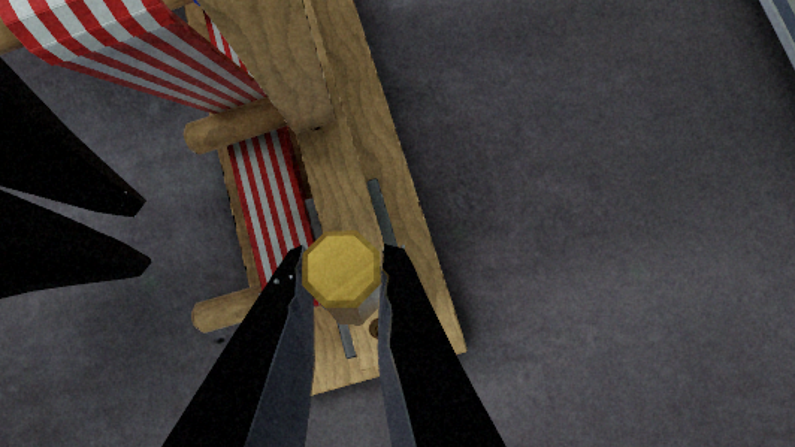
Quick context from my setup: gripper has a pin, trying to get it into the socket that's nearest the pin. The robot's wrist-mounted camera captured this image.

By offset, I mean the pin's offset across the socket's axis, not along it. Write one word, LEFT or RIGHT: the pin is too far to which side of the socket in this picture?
LEFT
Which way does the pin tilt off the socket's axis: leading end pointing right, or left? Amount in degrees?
Left, 3.7°
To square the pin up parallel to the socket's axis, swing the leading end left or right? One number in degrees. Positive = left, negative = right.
-3.7
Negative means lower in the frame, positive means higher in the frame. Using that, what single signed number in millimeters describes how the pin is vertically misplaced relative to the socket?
+2.2 mm
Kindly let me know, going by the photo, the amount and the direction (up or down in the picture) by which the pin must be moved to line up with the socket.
Down, 2.2 mm
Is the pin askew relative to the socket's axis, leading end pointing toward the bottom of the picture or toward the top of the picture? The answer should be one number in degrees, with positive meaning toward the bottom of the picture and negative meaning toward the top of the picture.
1.1
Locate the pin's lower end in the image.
(357, 316)
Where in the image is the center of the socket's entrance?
(379, 328)
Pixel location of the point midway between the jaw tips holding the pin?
(345, 264)
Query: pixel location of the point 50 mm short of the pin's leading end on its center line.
(349, 293)
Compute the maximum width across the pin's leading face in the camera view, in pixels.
20 px
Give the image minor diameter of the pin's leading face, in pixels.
19 px
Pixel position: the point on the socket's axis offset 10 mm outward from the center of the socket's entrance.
(377, 327)
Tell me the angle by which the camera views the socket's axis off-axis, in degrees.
4.0°
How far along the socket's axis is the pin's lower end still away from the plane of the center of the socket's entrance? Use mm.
Unclear from nearly end-on: roughly 26 to 44 mm. A look from the side would help.
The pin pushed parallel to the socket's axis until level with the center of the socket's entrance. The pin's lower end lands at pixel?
(365, 322)
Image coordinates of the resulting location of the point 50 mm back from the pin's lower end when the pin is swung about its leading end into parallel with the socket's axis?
(333, 297)
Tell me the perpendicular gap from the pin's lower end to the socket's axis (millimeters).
5.5 mm
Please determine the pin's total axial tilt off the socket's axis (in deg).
3.9°
